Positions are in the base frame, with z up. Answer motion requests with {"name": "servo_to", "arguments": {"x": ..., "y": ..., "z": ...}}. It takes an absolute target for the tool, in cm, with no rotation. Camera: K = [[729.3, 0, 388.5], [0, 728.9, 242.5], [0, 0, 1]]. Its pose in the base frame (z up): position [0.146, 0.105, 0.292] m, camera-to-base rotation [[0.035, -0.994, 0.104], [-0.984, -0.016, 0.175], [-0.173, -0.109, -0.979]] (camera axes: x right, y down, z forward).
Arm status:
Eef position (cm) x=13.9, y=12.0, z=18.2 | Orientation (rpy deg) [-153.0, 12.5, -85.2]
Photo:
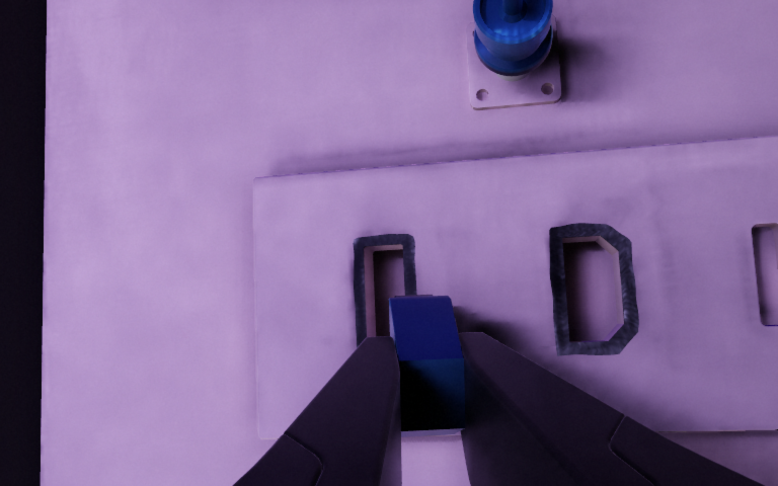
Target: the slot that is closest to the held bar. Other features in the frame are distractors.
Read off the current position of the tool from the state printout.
x=13.9, y=12.0, z=18.2
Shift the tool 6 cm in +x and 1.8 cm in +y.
{"name": "servo_to", "arguments": {"x": 19.9, "y": 13.8, "z": 18.2}}
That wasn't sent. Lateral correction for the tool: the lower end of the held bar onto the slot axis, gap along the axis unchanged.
{"name": "servo_to", "arguments": {"x": 14.8, "y": 12.7, "z": 18.2}}
